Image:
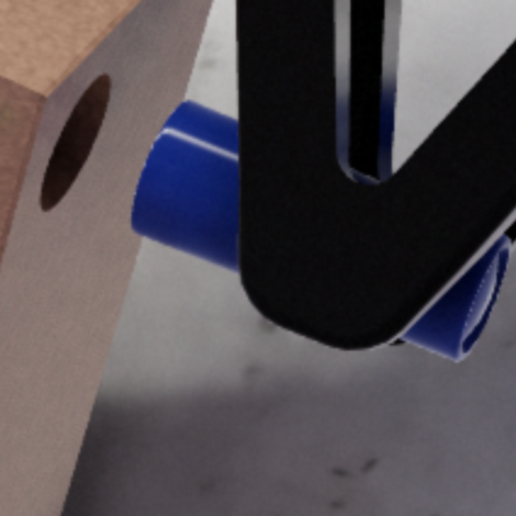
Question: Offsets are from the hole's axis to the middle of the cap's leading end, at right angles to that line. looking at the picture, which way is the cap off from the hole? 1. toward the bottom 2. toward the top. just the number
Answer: 2

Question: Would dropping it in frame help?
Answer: Yes

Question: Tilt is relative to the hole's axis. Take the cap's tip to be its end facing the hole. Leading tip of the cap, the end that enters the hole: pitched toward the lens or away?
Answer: Away

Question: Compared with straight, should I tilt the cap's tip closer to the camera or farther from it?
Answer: Closer to the camera.

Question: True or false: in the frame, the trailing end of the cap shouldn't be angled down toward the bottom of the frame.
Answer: False

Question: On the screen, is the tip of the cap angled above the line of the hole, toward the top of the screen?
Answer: No

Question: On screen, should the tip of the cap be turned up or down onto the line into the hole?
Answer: up
